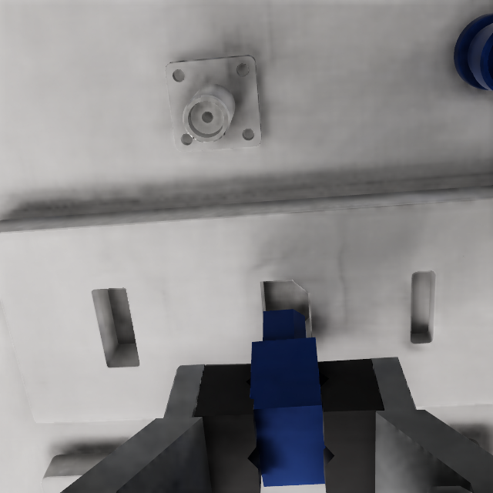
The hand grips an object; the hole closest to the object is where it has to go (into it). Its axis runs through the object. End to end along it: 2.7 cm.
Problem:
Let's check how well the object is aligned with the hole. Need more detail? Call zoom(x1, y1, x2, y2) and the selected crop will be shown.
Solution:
zoom(180, 240, 410, 470)
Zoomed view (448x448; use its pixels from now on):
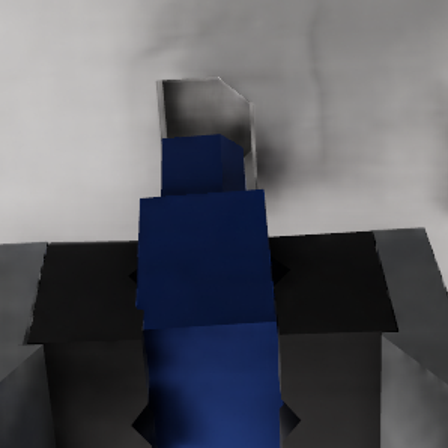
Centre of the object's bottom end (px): (208, 194)
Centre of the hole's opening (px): (208, 154)
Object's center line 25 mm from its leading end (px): (215, 390)
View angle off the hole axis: 30°
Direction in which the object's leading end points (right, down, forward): [0.03, -0.56, 0.83]
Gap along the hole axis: 5 mm
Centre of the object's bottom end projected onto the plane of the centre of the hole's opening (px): (207, 171)
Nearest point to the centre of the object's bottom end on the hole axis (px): (209, 177)
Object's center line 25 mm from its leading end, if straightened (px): (214, 347)

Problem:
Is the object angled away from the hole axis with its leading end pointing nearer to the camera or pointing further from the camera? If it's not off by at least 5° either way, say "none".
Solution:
Nearer

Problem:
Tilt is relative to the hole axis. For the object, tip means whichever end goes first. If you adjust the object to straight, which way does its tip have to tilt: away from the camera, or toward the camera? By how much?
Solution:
Away from the camera, 12 degrees

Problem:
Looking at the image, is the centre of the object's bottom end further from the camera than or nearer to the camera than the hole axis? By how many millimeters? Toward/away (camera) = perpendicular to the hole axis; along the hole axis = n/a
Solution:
Further, 2 mm
